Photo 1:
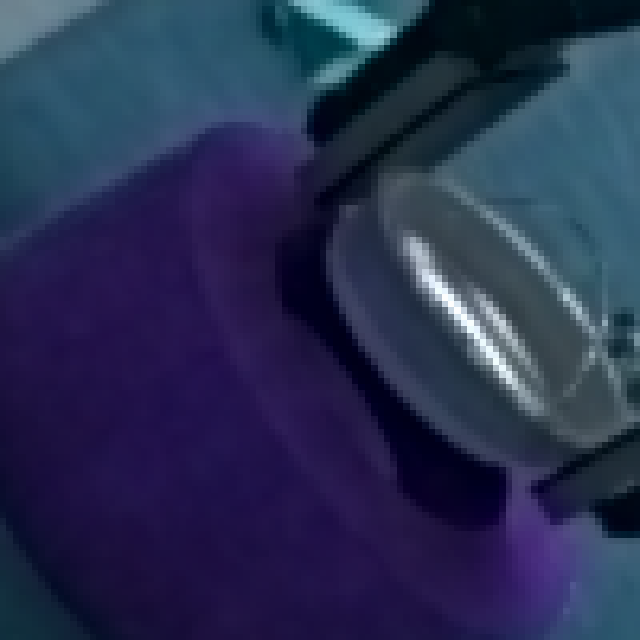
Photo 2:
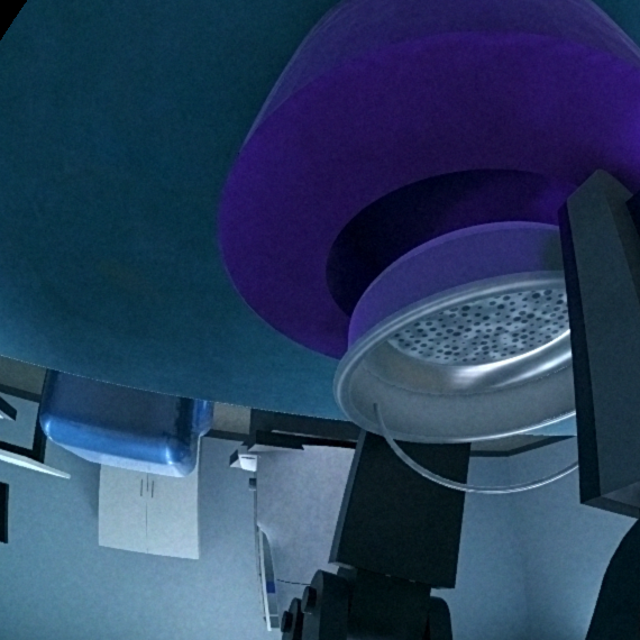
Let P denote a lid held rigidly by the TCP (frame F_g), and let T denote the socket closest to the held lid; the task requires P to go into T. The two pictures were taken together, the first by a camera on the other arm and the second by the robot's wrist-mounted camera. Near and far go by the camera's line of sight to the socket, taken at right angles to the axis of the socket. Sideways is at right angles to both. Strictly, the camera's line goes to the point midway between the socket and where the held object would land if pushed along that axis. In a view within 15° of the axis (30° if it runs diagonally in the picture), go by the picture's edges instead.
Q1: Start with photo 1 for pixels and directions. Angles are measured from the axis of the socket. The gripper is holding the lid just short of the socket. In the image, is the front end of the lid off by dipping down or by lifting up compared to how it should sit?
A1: down
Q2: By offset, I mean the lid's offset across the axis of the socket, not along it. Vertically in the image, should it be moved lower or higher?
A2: Lower
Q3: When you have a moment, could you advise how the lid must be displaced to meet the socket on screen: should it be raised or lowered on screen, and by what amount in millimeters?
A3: Lowered, 1.0 mm
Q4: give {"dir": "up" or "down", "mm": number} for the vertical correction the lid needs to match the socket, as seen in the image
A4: {"dir": "down", "mm": 1.0}
